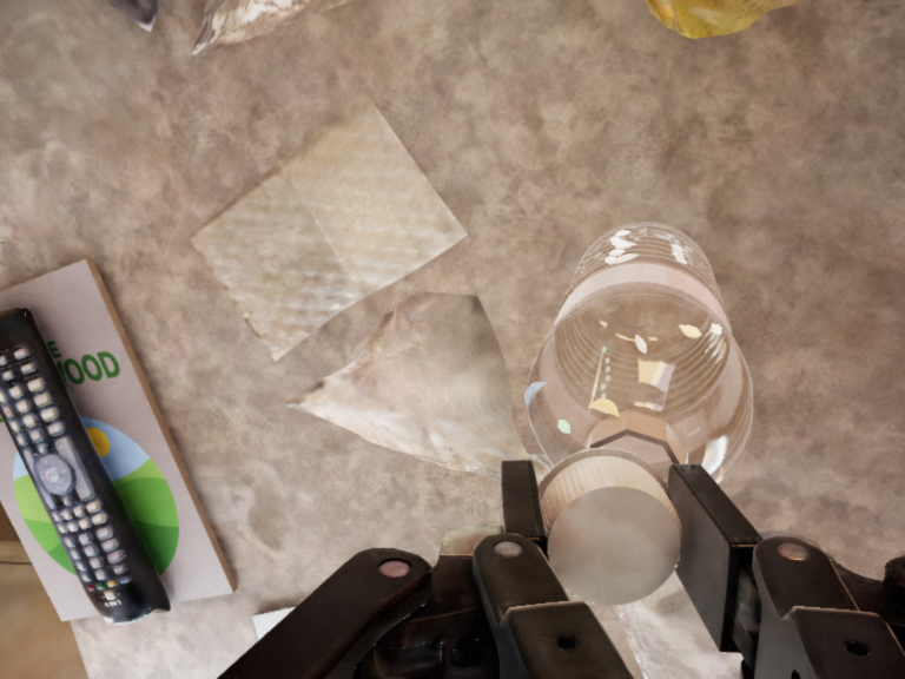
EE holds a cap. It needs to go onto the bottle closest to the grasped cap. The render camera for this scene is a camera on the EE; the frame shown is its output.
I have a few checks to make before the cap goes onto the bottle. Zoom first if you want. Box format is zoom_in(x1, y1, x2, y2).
zoom_in(440, 340, 760, 660)
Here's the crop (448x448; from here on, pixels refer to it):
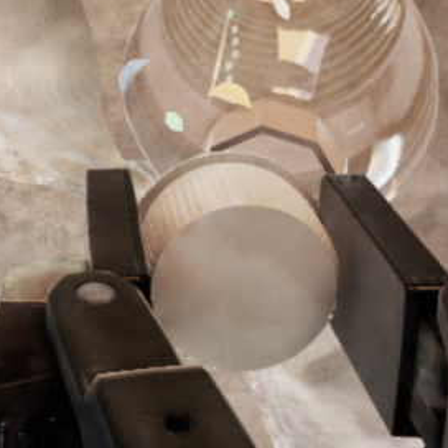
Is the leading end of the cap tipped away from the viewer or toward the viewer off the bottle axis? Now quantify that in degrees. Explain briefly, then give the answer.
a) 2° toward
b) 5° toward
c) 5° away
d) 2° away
Leading end at (225, 239)
10 mm back along its center line: (236, 270)
If it were straight, that would be at (221, 273)
The difference has a component of 4.4 px toward the viewer
At about 5.79 px/mm, that's 4.4 / 5.79 = 0.8 mm
Its tail end leans asin(0.8 / 10) = 5° that way, so its leading end points away from the viewer
Answer: c
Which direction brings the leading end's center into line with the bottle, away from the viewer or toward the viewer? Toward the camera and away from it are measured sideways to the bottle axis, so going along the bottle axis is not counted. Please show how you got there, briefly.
Leading end at (225, 239), bottle at (268, 192)
Gap along the axis ≈ 12.4 mm
Pushed straight on, it lands at (230, 202)
Its miss has a component of 15.0 px away from the viewer
Scale that way ≈ 5.28 px/mm
Offset = 15.0 / 5.28 = 2.8 mm
Answer: Toward
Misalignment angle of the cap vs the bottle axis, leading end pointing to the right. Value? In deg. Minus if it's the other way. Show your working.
Leading end at (225, 239)
10 mm back along its center line: (236, 270)
If it were straight, that would be at (221, 273)
The difference has a component of 15.5 px to the right
At about 6.85 px/mm, that's 15.5 / 6.85 = 2.3 mm
Its tail end leans asin(2.3 / 10) = 13° that way, so its leading end points to the left
Answer: -13
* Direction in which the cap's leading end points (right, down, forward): [0.02, -0.24, 0.97]
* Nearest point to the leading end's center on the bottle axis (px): (266, 229)
